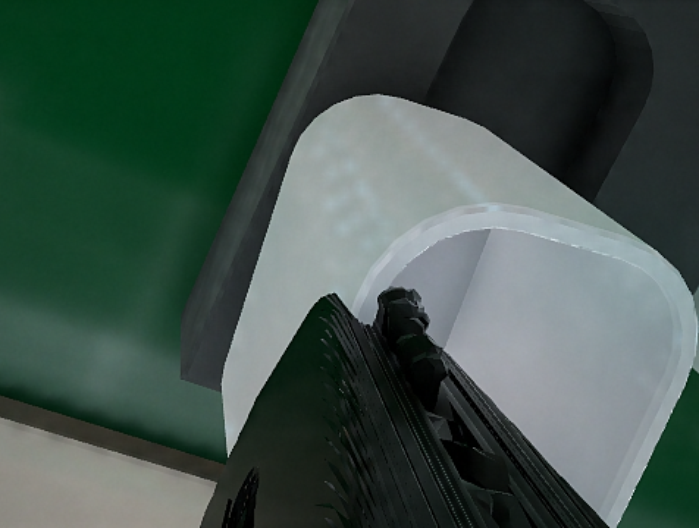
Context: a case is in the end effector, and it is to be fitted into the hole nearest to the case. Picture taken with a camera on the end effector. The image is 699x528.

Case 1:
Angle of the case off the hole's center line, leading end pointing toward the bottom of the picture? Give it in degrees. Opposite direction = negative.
-1

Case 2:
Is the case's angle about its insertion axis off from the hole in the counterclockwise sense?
Yes.

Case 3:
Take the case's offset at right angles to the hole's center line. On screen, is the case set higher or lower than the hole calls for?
lower
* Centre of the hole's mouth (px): (508, 158)
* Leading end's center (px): (365, 287)
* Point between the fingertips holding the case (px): (331, 350)
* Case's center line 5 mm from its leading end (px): (373, 304)
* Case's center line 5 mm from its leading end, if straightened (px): (373, 303)
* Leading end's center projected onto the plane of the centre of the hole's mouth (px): (348, 254)
